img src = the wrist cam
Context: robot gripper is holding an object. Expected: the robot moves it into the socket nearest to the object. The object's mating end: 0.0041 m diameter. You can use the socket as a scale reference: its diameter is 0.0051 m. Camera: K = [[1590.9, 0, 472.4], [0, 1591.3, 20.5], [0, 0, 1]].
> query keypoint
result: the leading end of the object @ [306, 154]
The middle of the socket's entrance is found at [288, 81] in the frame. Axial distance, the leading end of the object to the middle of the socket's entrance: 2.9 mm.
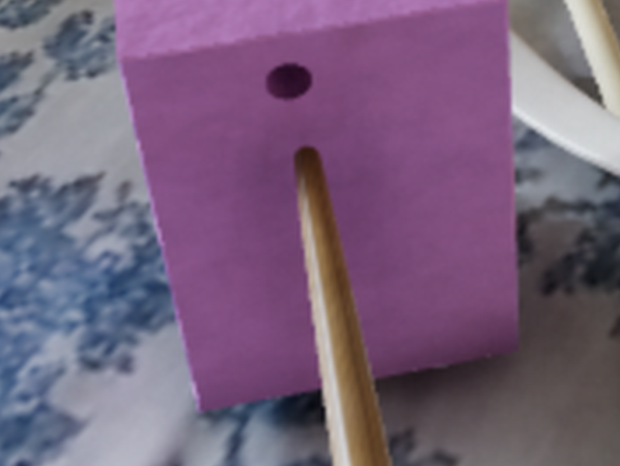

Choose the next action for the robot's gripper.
Swing the object's rear end 7° away from the camera, pivoting on its leading end. Shift the object 8 mm toward the camera. Then slide it straight in.
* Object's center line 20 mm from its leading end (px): [326, 266]
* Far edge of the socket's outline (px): [291, 99]
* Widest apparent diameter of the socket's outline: 47 px
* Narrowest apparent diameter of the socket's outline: 36 px
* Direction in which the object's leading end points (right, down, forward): [-0.19, -0.50, 0.85]
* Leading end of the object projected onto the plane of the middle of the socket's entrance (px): [303, 137]
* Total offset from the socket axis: 8 mm
